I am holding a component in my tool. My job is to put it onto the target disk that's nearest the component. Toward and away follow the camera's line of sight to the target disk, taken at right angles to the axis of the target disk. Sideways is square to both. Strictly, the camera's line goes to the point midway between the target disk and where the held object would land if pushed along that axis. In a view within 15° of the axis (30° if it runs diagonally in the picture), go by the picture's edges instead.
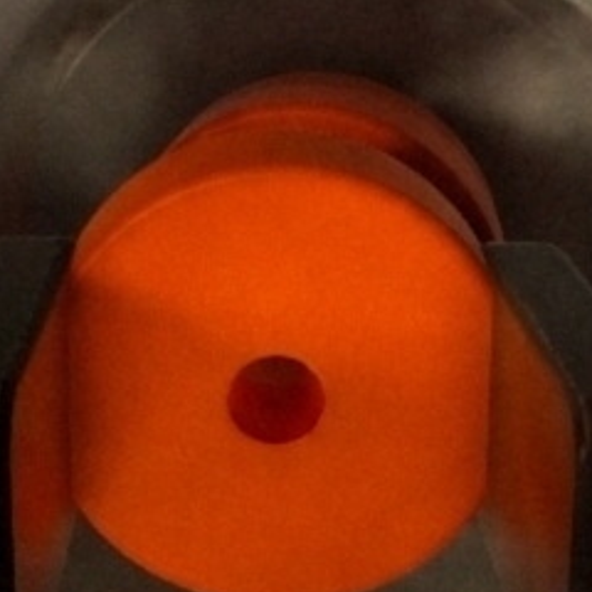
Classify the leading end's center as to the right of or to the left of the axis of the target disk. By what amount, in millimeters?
0.8 mm left
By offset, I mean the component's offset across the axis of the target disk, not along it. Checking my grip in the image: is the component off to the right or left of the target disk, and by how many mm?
Left, 0.8 mm
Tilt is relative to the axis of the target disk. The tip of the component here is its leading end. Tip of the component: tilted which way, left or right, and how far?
11° to the left
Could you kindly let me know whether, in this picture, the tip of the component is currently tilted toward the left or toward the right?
The tip is tilted toward the left.
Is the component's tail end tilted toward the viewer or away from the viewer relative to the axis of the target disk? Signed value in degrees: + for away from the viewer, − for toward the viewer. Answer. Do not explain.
1
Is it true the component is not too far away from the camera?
Yes
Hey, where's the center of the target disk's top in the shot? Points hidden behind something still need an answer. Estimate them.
[301, 302]
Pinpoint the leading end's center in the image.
[276, 339]
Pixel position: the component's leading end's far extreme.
[197, 527]
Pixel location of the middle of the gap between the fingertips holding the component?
[275, 355]
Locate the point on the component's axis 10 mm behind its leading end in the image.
[279, 396]
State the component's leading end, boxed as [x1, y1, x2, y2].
[53, 126, 500, 538]
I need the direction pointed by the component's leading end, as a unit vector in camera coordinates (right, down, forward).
[0.02, -0.22, 0.97]
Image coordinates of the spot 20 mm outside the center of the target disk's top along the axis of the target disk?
[267, 385]
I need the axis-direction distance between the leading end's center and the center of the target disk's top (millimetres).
14.1
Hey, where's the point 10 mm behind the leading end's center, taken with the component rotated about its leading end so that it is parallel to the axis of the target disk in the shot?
[257, 385]
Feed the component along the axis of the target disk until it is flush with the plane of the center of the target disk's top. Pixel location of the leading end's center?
[299, 285]
